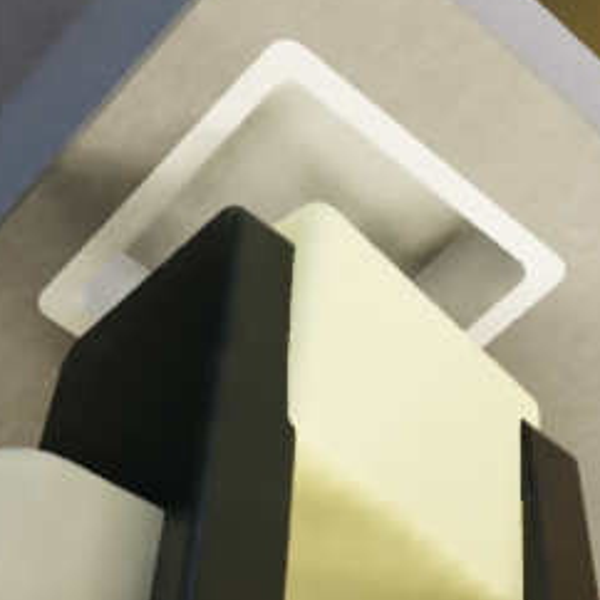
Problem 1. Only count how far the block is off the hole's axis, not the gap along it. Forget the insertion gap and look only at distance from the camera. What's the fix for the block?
Move it toward the camera.
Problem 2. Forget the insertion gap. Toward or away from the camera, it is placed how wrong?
Too far away from the camera
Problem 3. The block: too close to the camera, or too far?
Too far
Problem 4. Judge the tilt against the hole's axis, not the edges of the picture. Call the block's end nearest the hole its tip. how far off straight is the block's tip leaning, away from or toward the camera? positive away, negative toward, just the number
-9°
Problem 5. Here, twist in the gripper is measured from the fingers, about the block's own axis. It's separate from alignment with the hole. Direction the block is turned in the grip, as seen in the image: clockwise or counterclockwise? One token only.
clockwise
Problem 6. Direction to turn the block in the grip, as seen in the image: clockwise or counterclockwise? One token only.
counterclockwise
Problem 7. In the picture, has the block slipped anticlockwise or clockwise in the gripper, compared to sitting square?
clockwise
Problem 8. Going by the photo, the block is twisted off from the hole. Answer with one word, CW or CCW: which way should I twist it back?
CCW
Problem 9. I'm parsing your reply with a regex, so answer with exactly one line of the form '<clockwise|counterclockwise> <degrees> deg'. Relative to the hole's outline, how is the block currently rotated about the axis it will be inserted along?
clockwise 6 deg
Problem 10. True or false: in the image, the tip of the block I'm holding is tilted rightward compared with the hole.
True
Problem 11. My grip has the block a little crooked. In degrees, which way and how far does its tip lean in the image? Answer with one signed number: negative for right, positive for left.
-11°
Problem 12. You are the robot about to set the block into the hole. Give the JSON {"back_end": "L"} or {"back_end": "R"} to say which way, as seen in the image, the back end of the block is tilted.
{"back_end": "L"}
